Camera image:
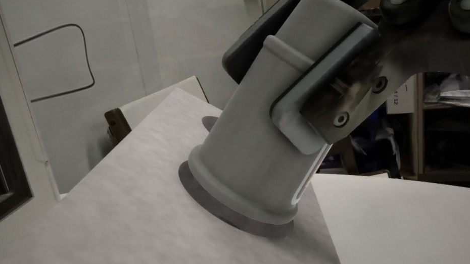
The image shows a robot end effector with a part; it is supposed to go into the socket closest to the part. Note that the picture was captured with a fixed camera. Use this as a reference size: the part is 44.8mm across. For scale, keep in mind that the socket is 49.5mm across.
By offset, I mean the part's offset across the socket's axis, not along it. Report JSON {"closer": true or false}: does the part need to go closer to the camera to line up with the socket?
{"closer": false}

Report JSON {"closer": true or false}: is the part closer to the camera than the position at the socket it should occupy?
{"closer": true}
